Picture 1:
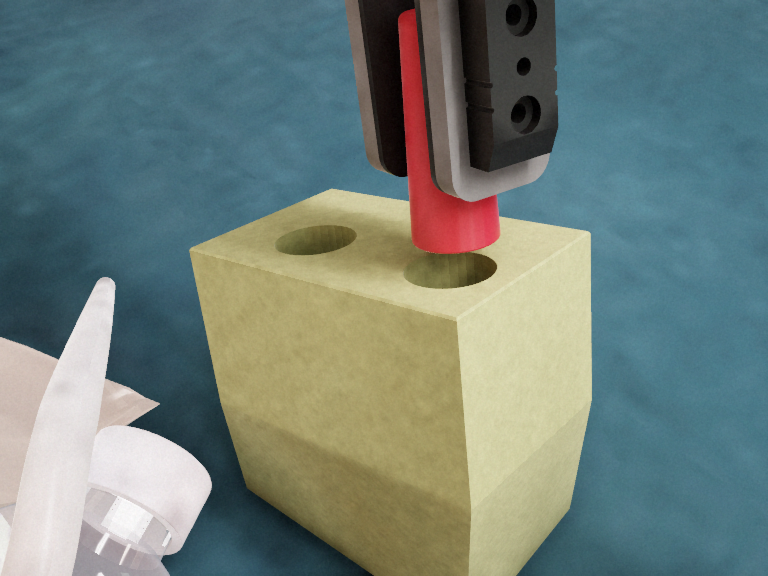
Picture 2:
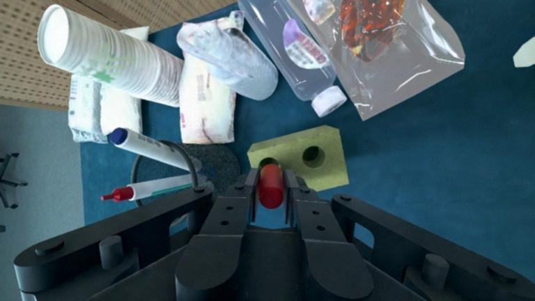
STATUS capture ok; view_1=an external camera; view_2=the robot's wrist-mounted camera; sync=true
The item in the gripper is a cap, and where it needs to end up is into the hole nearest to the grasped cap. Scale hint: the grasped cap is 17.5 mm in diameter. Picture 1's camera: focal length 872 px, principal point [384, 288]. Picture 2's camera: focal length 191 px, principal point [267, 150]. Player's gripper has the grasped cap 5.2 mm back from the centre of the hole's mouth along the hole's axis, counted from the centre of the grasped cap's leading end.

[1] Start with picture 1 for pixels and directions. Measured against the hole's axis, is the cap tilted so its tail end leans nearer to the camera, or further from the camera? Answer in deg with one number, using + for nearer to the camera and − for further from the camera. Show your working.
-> Leading end at [456, 237]
10 mm back along its center line: [452, 189]
If it were straight, that would be at [452, 189]
The difference has a component of 0.1 px nearer to the camera
At about 1.57 px/mm, that's 0.1 / 1.57 = 0.1 mm
Its tail end leans asin(0.1 / 10) = 1° that way, so its leading end points further from the camera
So: +1

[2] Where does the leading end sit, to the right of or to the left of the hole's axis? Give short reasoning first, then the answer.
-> Leading end at [456, 237], hole at [449, 269]
Gap along the axis ≈ 5.2 mm
Pushed straight in, it lands at [457, 261]
Its miss has a component of 8.6 px to the right
Scale that way ≈ 5.05 px/mm
Offset = 8.6 / 5.05 = 1.7 mm
So: Right

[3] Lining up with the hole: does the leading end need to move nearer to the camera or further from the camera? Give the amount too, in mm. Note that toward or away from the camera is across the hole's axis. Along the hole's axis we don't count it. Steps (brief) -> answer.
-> Picture 1: leading end at [456, 237], hole at [449, 269]
Picture 2: leading end at [271, 174], hole at [269, 168]
Let g be the gap along the axis, d the offset away from picture 1's camera, and s the offset to the right in picture 1
s ≈ 1.7 mm
In picture 1 it looks 6.2 mm out along the axis: 0.92 g + 0.39 d = 6.2
In picture 2 it looks 2.0 mm across the axis (right is positive): 0.83 d - 0.56 s = 2.0
Solving: g = 5.2 mm, d = 3.6 mm
So: Nearer, 3.6 mm

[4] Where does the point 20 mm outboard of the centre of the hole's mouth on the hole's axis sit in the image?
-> [442, 171]

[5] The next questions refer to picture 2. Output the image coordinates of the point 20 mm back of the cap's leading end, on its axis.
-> [271, 183]

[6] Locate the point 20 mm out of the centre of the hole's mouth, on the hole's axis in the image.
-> [268, 176]

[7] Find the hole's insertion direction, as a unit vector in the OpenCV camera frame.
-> [0.02, -0.21, 0.98]

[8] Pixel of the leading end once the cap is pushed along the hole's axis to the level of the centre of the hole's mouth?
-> [271, 172]
